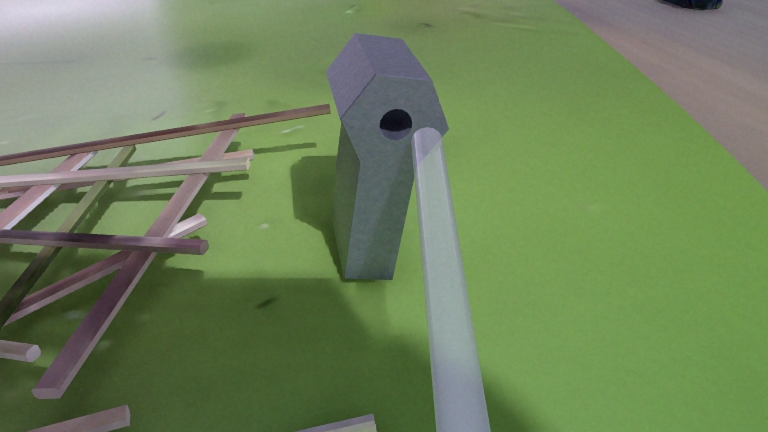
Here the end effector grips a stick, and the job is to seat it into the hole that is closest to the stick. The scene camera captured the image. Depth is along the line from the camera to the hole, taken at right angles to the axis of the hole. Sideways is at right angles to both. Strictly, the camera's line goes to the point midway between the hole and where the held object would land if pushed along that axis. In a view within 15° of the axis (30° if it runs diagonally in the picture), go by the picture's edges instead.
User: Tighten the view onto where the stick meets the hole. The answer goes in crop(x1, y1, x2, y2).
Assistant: crop(340, 70, 470, 200)
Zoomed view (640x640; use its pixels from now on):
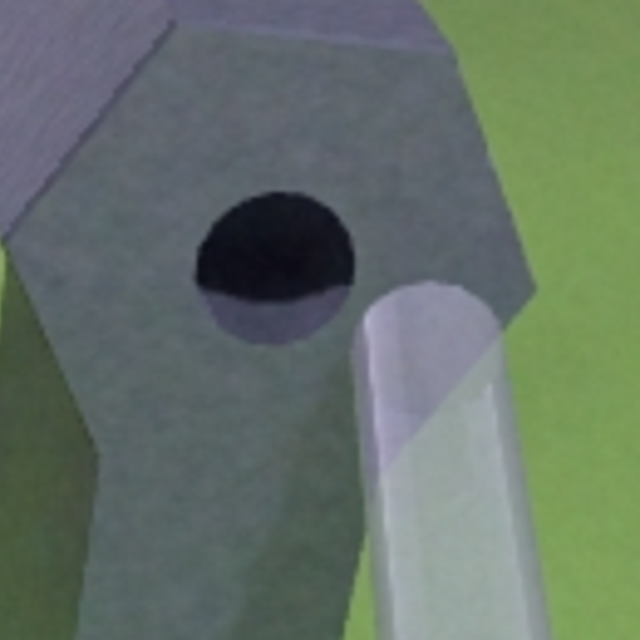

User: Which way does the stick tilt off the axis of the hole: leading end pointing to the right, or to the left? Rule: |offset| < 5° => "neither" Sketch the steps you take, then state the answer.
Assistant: Leading end at (427, 350)
20 mm back along its center line: (456, 576)
If it were straight, that would be at (530, 532)
The difference has a component of 86.1 px to the left
At about 23.34 px/mm, that's 86.1 / 23.34 = 3.7 mm
Its back end leans asin(3.7 / 20) = 11° that way, so its leading end points to the right
=> Right

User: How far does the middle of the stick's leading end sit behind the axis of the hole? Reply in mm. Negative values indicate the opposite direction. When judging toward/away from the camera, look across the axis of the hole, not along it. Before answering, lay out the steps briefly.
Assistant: Leading end at (427, 350), hole at (275, 269)
Gap along the axis ≈ 4.1 mm
Pushed straight in, it lands at (409, 317)
Its miss has a component of 105.8 px away from the viewer
Scale that way ≈ 18.6 px/mm
Offset = 105.8 / 18.6 = 5.7 mm
=> +5.7

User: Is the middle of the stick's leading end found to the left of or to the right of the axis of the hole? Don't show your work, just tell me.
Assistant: Right

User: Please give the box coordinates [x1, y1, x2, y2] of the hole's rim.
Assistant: [195, 192, 354, 345]

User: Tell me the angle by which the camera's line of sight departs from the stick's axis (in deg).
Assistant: 29
